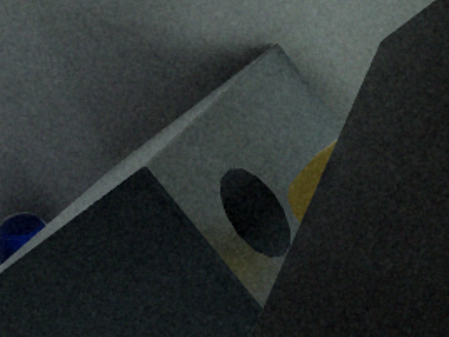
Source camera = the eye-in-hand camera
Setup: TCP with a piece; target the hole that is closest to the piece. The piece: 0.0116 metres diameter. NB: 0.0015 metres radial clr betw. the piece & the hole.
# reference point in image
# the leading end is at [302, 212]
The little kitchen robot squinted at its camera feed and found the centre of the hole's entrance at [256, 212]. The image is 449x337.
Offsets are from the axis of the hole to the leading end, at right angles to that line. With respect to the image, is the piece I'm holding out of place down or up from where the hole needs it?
down
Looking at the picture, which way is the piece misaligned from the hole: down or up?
Down
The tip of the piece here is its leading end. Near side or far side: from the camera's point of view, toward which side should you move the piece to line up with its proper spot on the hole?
Near side
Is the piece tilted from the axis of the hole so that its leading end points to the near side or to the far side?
Far side
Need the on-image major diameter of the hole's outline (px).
101 px
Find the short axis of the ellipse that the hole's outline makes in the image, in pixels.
52 px
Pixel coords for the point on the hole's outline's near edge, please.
[232, 227]
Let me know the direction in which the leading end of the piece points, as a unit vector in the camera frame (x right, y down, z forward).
[-0.67, 0.49, 0.55]
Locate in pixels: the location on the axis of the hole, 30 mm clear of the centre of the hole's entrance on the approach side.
[419, 104]
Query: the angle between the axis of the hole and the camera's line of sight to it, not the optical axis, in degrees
59°
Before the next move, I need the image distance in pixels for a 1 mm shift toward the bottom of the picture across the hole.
6.9
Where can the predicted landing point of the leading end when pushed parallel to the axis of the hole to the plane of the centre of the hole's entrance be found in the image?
[281, 225]
